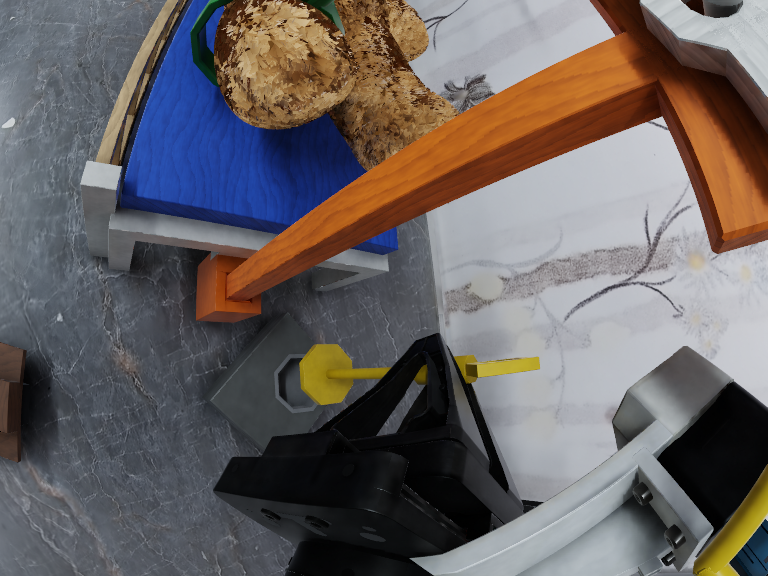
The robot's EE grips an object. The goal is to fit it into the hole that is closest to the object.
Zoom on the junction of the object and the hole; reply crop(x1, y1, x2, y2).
crop(160, 176, 560, 576)
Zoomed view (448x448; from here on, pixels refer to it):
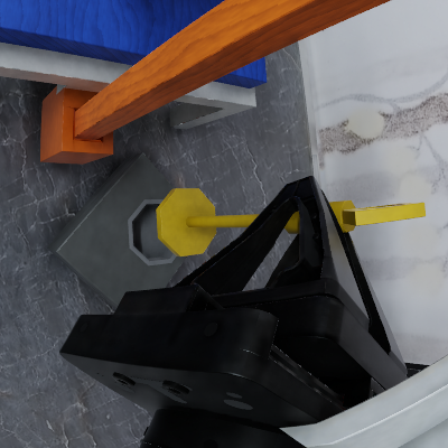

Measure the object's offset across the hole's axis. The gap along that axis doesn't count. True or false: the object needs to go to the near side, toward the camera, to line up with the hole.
False

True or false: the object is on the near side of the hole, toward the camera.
True

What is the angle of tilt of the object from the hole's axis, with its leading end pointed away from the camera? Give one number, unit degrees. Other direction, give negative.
-1.2

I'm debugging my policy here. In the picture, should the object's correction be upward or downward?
Downward

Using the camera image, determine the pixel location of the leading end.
(185,221)

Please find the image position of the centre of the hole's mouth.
(158,232)

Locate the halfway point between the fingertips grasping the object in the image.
(312,201)

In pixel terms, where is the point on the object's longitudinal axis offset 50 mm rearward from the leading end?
(245,221)

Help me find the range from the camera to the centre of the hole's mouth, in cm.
27.6 cm

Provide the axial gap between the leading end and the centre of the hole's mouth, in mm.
51.1 mm

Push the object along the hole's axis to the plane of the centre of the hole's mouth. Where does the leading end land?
(143,221)

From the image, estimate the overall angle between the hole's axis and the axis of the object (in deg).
1.3°
